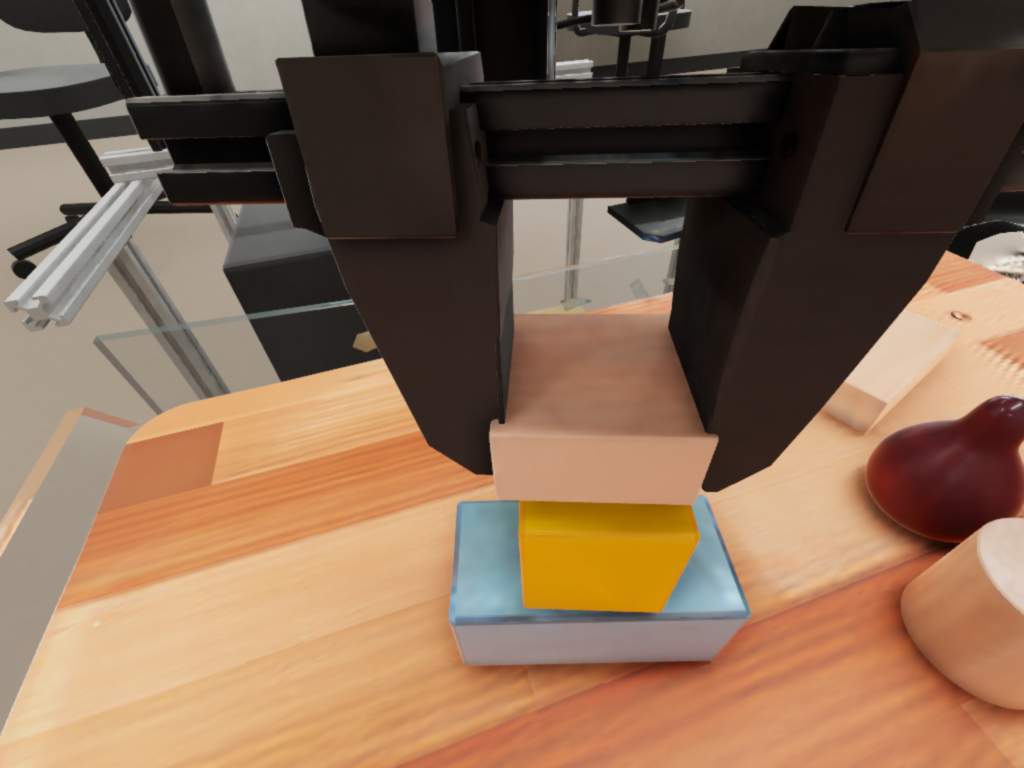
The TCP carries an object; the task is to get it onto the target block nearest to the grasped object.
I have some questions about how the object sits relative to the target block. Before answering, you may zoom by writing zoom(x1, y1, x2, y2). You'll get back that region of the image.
zoom(420, 240, 810, 630)
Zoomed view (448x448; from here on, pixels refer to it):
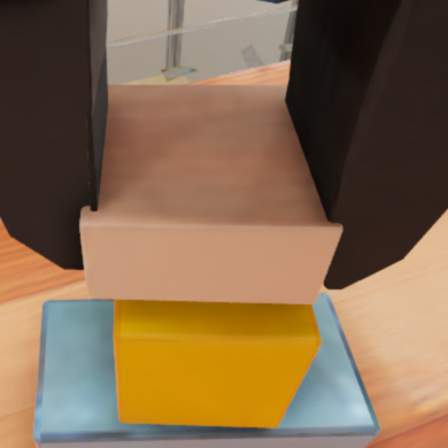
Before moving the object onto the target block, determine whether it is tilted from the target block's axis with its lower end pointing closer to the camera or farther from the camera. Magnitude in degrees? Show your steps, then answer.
If it were straight, the object would be seen about 42° from end-on
It's seen about 44° from end-on
Its rear end leans 44 - 42 = 2° farther from the camera, so its lower end points closer to the camera
Answer: 2 deg closer
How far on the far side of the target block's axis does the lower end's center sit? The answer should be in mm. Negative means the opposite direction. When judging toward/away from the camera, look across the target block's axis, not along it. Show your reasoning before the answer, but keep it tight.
Lower end at (192,219), target block at (206,252)
Gap along the axis ≈ 5.1 mm
Pushed straight on, it lands at (190,241)
Its miss has a component of 8.6 px farther from the camera
Scale that way ≈ 5.06 px/mm
Offset = 8.6 / 5.06 = 1.7 mm
Answer: 1.7
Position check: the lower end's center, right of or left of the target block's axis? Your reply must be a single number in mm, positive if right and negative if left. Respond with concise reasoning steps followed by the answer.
Lower end at (192,219), target block at (206,252)
Gap along the axis ≈ 5.1 mm
Pushed straight on, it lands at (190,241)
Its miss has a component of 18.1 px left
Scale that way ≈ 6.56 px/mm
Offset = 18.1 / 6.56 = 2.8 mm
Answer: -2.8
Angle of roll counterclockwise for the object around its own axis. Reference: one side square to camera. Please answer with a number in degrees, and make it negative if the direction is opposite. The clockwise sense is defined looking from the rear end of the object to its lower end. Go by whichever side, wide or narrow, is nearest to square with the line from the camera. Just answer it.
8
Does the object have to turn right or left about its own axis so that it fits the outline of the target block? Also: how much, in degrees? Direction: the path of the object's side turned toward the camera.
1 deg right
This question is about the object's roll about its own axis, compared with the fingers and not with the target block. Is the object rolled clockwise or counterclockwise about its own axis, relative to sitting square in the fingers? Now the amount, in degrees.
0 deg
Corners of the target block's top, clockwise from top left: (117,184), (281,185), (326,344), (110,338)
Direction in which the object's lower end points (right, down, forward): [0.04, 0.76, 0.65]
